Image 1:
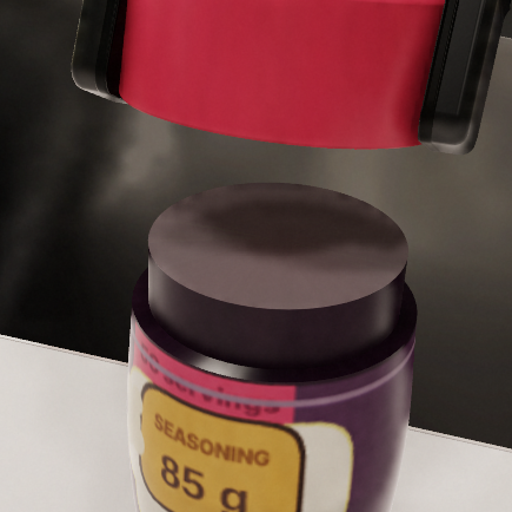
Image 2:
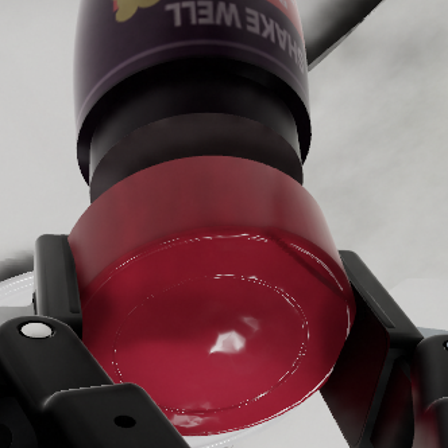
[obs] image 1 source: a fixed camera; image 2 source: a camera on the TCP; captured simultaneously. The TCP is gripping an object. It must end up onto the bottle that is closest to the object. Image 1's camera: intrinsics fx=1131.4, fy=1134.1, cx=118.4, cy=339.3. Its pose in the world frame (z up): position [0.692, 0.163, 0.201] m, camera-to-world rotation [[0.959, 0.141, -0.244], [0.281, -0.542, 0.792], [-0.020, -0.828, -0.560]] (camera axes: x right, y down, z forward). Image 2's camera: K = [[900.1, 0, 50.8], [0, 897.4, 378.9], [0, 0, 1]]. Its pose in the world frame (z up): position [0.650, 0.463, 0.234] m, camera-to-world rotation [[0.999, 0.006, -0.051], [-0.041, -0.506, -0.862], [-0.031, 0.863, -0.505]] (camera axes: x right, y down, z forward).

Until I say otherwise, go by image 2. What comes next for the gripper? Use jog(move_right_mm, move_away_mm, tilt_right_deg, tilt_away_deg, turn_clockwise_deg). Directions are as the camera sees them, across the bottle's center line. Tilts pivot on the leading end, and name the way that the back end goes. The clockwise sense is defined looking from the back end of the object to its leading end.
jog(1.2, 2.9, -5, 12, 0)
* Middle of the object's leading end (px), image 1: (277, 109)
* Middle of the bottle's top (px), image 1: (276, 239)
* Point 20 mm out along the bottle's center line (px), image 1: (284, 125)
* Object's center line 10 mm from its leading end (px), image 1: (287, 44)
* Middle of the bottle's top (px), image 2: (194, 192)
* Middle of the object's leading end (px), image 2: (193, 269)
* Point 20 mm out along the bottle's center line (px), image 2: (200, 273)
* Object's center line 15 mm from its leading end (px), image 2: (204, 325)
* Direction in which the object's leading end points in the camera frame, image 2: [-0.02, -0.73, 0.68]
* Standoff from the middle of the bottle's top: 21 mm
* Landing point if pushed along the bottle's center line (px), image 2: (188, 183)
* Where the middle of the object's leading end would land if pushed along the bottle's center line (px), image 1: (270, 231)
